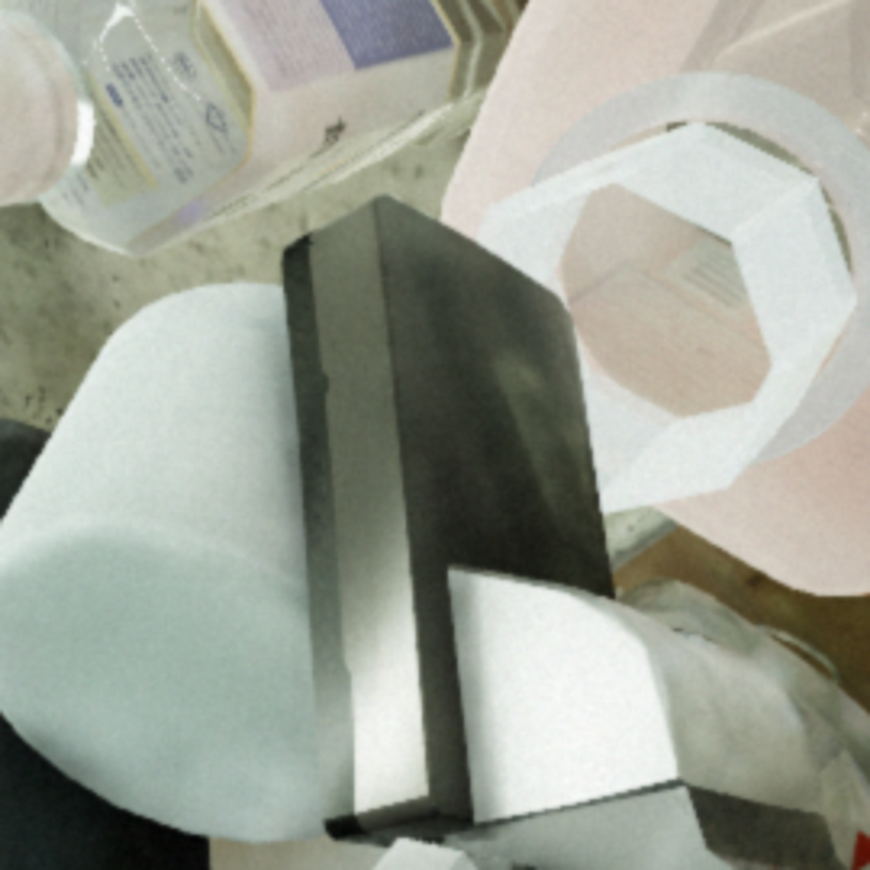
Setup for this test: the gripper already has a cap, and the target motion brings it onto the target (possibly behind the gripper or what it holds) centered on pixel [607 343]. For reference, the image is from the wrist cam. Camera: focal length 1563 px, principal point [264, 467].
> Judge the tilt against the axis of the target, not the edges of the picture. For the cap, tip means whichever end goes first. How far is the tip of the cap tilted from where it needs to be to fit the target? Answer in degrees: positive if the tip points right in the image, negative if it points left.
-12°
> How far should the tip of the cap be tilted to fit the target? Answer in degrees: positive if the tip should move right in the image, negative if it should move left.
+12°
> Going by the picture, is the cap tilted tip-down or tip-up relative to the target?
tip-up
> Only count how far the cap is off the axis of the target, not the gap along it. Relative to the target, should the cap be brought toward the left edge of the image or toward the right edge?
It should be brought toward the right edge.
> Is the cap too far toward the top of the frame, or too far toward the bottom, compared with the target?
Too far toward the bottom
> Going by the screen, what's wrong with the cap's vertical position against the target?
It's low
